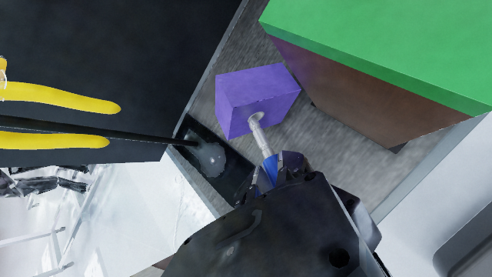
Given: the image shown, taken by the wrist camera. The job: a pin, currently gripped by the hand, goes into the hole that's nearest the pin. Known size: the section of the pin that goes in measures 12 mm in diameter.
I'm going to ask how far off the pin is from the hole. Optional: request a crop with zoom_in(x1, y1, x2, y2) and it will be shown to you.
zoom_in(190, 70, 290, 170)
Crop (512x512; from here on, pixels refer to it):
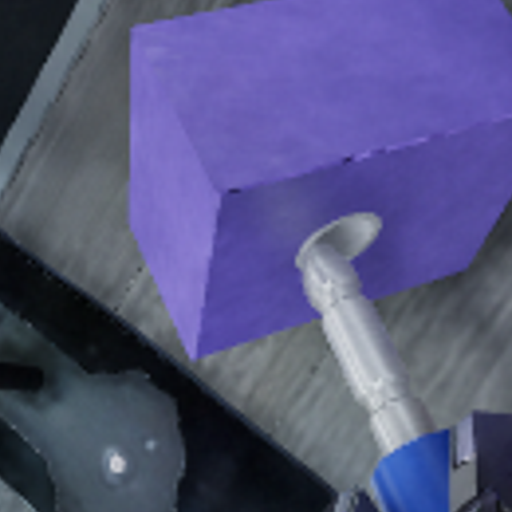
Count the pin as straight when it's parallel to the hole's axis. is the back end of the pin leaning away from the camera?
no
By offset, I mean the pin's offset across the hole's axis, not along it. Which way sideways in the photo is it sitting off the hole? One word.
left
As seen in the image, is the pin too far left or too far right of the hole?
Too far left
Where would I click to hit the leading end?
x=315, y=252
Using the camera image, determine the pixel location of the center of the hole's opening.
x=338, y=243
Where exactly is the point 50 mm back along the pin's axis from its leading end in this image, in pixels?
x=408, y=439
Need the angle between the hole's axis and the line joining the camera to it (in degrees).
64°
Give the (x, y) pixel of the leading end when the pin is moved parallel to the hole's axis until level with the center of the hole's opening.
x=314, y=249
